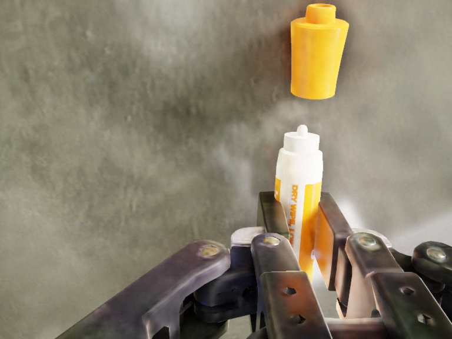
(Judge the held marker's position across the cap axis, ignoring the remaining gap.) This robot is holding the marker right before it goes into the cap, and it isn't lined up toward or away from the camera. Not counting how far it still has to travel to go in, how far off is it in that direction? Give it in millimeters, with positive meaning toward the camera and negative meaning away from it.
+3.3 mm

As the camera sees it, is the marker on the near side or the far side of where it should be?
the near side

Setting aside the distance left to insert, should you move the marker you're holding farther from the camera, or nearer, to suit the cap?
Farther

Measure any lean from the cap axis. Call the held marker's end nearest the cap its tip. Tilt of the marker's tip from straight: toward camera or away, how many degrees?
Away, 13.3°

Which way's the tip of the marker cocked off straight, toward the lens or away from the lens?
Away

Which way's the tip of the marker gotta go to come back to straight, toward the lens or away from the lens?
Toward

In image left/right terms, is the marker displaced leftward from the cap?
Yes
